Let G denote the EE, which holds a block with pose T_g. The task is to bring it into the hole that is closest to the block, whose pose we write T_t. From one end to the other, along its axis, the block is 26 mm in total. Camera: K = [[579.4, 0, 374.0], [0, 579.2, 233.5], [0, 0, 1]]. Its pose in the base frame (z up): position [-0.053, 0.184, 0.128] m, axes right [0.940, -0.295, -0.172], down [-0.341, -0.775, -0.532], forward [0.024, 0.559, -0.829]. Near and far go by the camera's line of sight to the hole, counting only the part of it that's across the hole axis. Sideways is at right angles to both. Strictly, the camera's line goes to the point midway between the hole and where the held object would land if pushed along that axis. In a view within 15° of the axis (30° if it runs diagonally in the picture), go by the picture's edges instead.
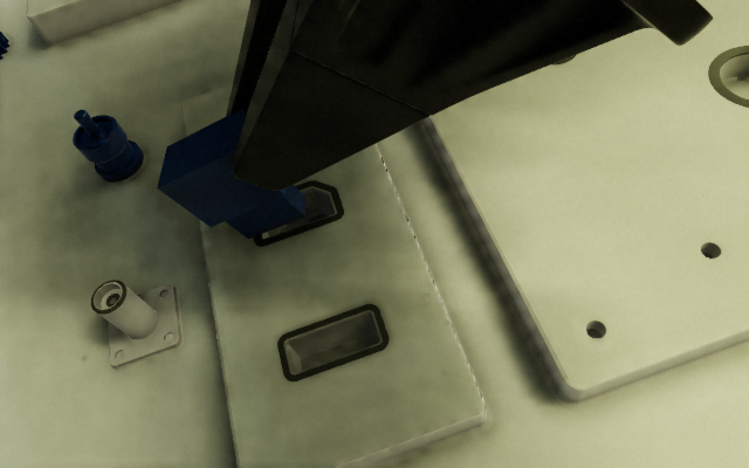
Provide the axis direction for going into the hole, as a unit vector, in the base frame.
[0.00, 0.00, -1.00]
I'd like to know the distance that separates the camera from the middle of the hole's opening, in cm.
14.6 cm
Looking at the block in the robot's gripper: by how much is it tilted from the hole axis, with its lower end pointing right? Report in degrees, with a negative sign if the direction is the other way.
16
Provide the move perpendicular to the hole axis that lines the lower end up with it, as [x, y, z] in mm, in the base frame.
[3.8, 3.4, 0.0]
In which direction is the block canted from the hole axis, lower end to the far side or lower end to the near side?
near side
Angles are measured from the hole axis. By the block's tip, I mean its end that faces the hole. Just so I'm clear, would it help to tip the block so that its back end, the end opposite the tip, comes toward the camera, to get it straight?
Yes
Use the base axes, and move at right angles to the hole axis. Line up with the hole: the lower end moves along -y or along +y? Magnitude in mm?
3.4 mm +y
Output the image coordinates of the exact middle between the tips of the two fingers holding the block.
(256,162)
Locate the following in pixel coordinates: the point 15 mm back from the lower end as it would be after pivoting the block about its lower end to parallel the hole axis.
(255,176)
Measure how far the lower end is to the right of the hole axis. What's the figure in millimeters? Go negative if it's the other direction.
-4.3
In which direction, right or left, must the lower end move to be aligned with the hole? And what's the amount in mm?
4.3 mm right
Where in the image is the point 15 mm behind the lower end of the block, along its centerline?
(235,179)
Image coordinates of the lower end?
(277,214)
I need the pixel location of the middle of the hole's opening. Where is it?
(294,210)
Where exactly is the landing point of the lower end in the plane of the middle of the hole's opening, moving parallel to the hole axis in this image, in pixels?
(283,225)
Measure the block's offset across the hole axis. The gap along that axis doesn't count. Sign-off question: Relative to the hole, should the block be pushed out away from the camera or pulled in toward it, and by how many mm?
Out away from the camera, 2.7 mm
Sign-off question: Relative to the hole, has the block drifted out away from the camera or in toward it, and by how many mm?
In toward the camera, 2.7 mm
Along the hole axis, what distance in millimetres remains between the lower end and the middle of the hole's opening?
4.7 mm
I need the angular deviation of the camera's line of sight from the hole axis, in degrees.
39
